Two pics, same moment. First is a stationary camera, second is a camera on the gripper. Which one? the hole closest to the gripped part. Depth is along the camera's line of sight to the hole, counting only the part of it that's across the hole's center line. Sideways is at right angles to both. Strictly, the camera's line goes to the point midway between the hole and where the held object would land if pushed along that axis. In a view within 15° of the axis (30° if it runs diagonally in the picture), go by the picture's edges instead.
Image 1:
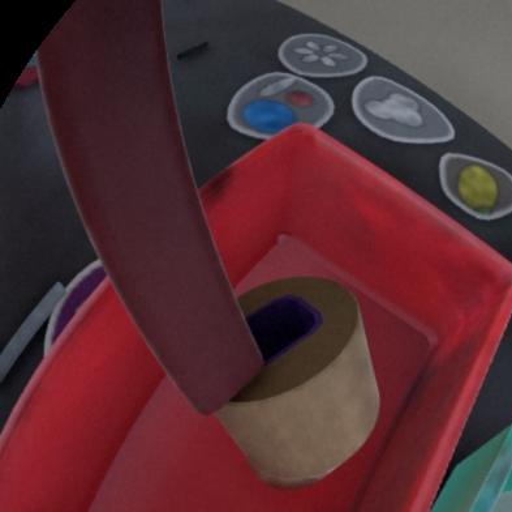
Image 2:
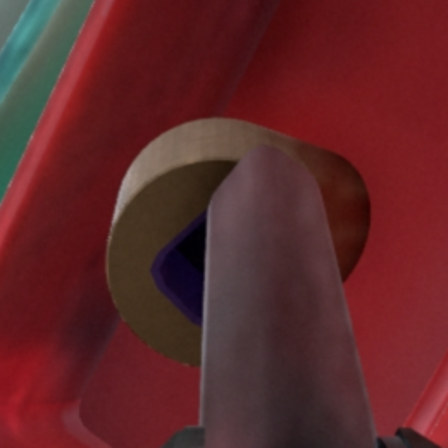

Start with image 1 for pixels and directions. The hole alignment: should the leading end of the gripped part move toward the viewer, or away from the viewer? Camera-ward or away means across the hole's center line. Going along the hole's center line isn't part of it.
Away

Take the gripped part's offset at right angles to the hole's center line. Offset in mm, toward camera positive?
6 mm

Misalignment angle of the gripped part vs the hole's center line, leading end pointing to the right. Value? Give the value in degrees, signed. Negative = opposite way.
1

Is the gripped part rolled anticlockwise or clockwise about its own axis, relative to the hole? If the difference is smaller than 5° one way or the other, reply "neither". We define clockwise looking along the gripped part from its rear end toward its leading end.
Anticlockwise

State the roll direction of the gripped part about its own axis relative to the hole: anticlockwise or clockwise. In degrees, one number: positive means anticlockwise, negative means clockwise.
8

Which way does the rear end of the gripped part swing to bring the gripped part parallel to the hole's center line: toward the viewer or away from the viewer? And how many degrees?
Away, 1°

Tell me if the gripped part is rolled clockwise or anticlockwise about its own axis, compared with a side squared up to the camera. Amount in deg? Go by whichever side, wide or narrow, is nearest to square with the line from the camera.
Anticlockwise, 10°
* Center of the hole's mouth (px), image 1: (270, 329)
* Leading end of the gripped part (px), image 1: (220, 374)
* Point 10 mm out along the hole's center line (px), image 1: (255, 288)
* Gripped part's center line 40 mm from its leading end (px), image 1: (126, 170)
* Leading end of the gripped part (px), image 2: (263, 200)
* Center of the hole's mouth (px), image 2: (218, 268)
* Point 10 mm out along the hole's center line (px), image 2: (217, 289)
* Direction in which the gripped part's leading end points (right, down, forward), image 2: [0.02, -0.42, 0.91]
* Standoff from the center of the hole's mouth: 1 mm
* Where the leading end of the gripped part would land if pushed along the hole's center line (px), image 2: (263, 199)
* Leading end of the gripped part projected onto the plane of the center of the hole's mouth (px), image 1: (221, 376)
